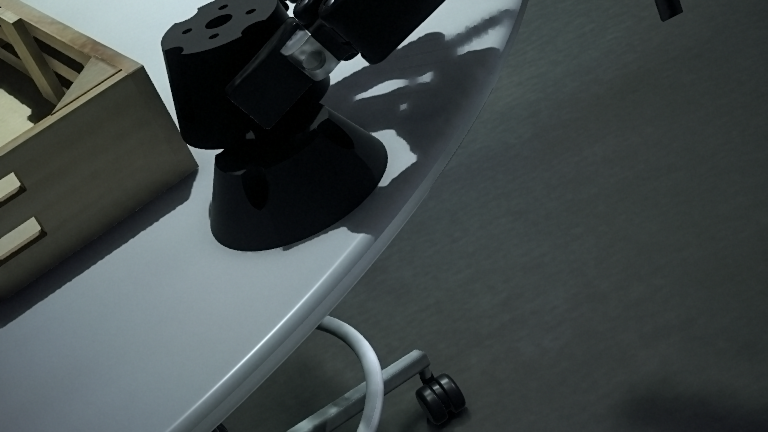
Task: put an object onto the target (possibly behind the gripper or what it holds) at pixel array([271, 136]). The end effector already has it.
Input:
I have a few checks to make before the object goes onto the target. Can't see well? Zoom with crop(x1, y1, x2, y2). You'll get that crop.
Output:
crop(120, 0, 400, 280)
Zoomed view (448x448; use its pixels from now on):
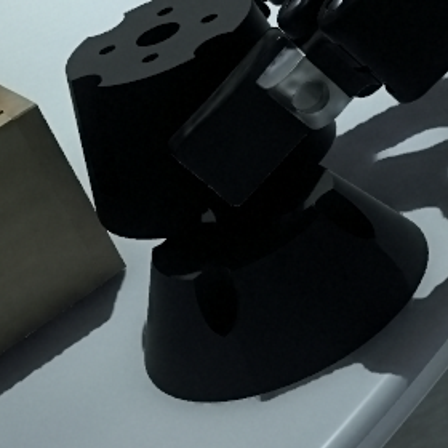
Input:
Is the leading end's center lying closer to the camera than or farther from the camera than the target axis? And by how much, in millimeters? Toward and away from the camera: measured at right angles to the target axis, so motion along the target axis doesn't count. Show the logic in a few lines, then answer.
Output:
Leading end at (216, 167), target at (242, 218)
Gap along the axis ≈ 3.0 mm
Pushed straight on, it lands at (221, 177)
Its miss has a component of 45.5 px farther from the camera
Scale that way ≈ 1.77 px/mm
Offset = 45.5 / 1.77 = 25.7 mm
=> 25.7 mm farther
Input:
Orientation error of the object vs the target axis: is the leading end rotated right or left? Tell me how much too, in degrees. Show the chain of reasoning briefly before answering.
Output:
Leading end at (216, 167)
30 mm back along its center line: (169, 61)
If it were straight, that would be at (163, 64)
The difference has a component of 7.2 px right
At about 4.21 px/mm, that's 7.2 / 4.21 = 1.7 mm
Its tail end leans asin(1.7 / 30) = 3° that way, so its leading end points left
=> 3° left
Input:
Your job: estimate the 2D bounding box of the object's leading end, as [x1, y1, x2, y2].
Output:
[98, 100, 336, 239]
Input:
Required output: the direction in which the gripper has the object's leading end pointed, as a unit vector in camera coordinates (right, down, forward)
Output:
[0.33, 0.81, 0.50]
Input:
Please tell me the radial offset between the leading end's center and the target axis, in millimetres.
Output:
25.8
